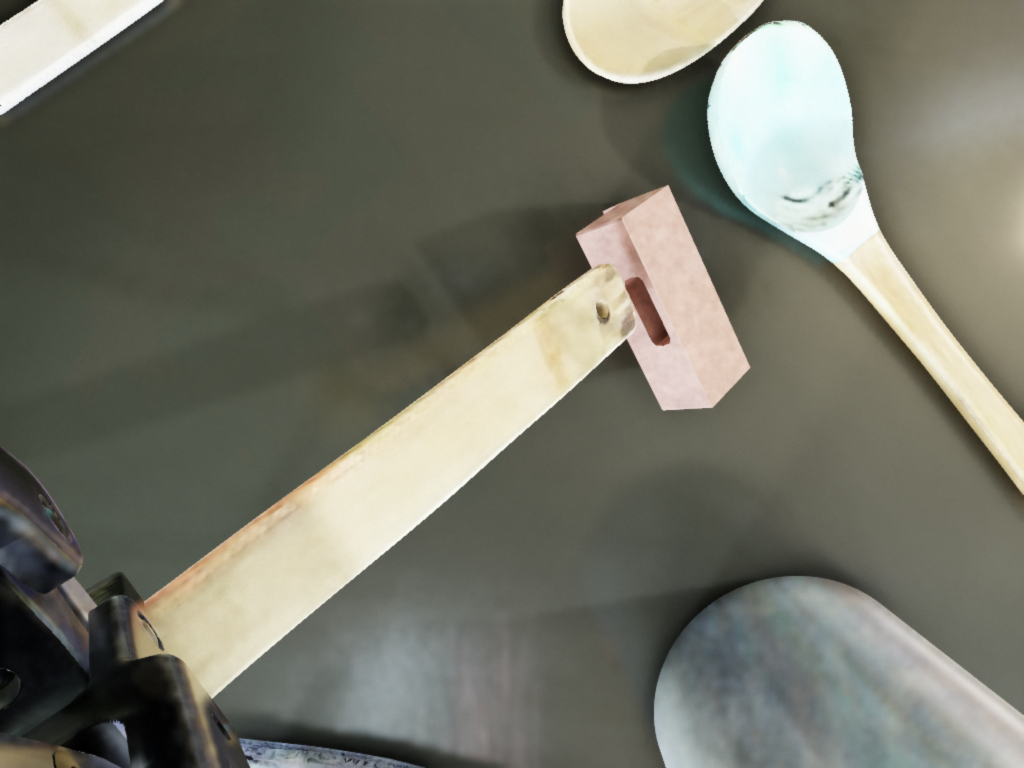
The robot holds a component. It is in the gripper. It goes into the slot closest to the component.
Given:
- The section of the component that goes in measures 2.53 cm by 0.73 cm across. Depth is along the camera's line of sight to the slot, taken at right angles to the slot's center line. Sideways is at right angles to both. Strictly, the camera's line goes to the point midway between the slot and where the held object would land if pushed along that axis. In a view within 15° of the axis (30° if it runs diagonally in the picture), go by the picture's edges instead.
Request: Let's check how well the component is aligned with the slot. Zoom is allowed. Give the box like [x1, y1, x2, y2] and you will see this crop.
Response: [400, 130, 790, 520]
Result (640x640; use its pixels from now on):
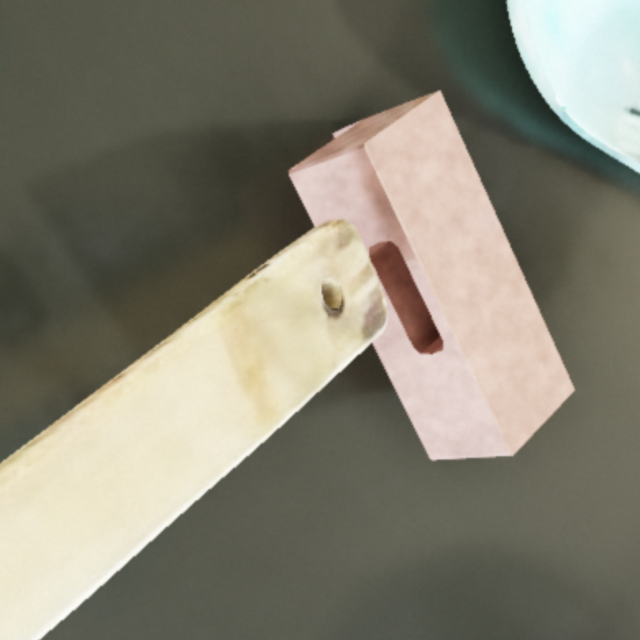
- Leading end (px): (364, 269)
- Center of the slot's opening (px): (406, 299)
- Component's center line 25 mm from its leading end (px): (299, 321)
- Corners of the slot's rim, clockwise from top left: (363, 246), (394, 238), (448, 351), (417, 356)
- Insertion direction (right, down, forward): [0.66, -0.53, 0.53]
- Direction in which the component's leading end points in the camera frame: [0.58, -0.47, 0.67]
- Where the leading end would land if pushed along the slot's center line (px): (390, 248)
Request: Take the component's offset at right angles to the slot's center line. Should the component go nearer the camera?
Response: No
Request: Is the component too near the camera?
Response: Yes
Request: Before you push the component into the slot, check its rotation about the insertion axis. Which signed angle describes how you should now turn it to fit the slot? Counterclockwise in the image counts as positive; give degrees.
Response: +3°
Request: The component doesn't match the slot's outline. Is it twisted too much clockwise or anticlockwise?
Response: clockwise
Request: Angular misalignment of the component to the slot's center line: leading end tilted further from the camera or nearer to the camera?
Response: Further
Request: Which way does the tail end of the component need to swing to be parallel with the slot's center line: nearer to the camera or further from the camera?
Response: Further
